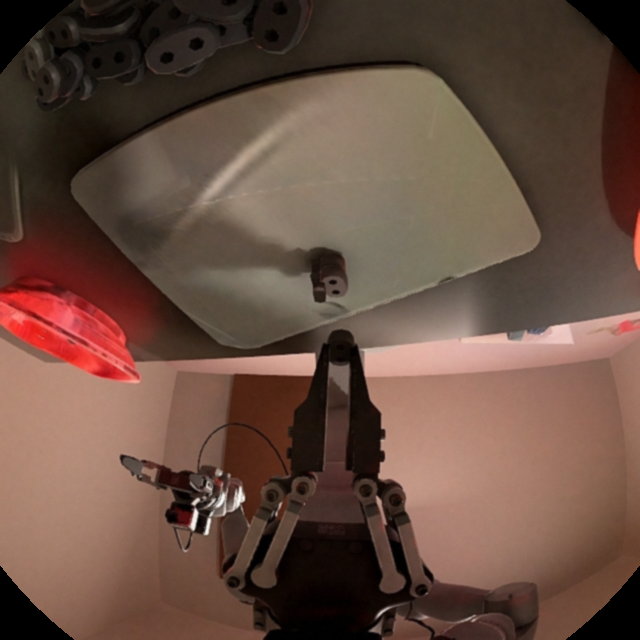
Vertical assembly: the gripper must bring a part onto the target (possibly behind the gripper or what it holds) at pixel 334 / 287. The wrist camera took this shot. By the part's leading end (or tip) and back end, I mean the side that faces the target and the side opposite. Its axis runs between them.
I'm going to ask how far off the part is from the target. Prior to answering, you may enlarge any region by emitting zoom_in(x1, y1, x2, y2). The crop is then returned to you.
zoom_in(250, 230, 400, 380)
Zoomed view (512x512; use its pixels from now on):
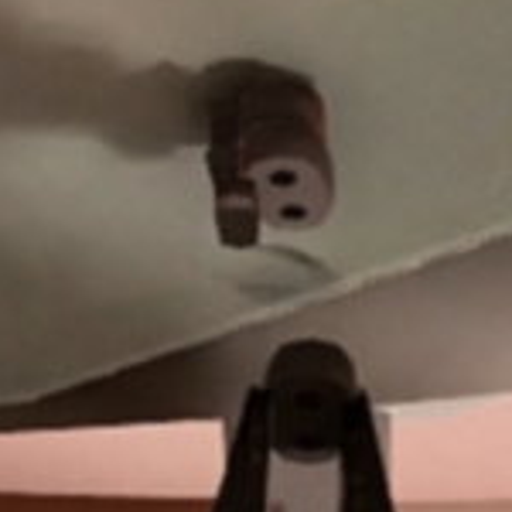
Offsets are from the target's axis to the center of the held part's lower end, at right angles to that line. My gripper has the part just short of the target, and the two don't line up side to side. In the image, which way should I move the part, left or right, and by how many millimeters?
Left, 3.4 mm
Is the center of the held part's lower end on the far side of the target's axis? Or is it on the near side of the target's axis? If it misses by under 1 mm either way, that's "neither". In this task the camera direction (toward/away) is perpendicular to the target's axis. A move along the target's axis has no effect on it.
Far side
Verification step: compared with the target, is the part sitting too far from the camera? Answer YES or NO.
YES
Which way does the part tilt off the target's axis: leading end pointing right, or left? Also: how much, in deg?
1 deg right
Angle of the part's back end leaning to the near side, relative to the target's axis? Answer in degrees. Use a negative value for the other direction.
20
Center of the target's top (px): (288, 195)
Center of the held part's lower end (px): (309, 385)
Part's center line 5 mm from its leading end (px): (309, 410)
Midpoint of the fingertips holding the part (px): (307, 381)
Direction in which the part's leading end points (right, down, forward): [0.07, -0.67, 0.74]
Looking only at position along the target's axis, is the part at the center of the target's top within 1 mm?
No
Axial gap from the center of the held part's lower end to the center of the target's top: 25.2 mm
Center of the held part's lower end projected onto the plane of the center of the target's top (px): (310, 239)
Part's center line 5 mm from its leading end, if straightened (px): (309, 417)
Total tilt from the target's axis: 20 deg
